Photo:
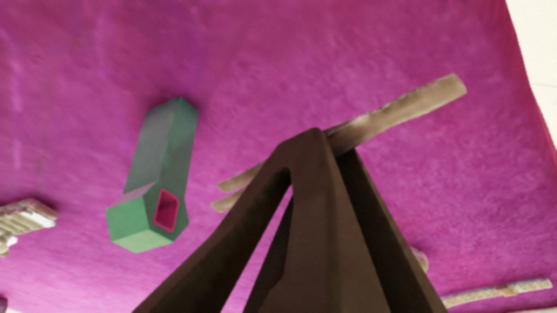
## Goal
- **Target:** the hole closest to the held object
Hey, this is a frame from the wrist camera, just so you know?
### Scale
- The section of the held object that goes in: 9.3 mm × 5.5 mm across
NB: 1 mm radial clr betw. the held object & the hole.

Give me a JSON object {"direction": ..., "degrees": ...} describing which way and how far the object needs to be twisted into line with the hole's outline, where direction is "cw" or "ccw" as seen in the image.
{"direction": "ccw", "degrees": 11}

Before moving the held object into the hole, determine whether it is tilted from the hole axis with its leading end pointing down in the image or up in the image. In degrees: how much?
6° down

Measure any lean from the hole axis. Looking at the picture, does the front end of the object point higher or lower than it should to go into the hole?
lower

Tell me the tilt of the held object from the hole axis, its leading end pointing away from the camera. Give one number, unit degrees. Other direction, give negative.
1

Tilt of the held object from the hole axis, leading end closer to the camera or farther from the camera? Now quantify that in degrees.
1° farther

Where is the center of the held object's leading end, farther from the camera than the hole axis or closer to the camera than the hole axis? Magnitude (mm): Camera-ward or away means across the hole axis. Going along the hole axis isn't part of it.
3.3 mm farther

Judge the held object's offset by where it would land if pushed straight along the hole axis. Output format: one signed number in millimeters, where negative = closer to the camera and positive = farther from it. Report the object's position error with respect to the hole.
3.3

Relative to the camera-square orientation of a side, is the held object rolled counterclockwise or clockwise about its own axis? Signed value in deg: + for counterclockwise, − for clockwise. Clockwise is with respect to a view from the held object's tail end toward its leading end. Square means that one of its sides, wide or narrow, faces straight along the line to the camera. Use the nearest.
36
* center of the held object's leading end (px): (217, 198)
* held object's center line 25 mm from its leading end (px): (277, 169)
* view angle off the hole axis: 46°
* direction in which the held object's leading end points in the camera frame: [-0.76, 0.39, 0.52]
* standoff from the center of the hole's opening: 19.1 mm
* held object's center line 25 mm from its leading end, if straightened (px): (281, 177)
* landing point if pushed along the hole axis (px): (175, 212)
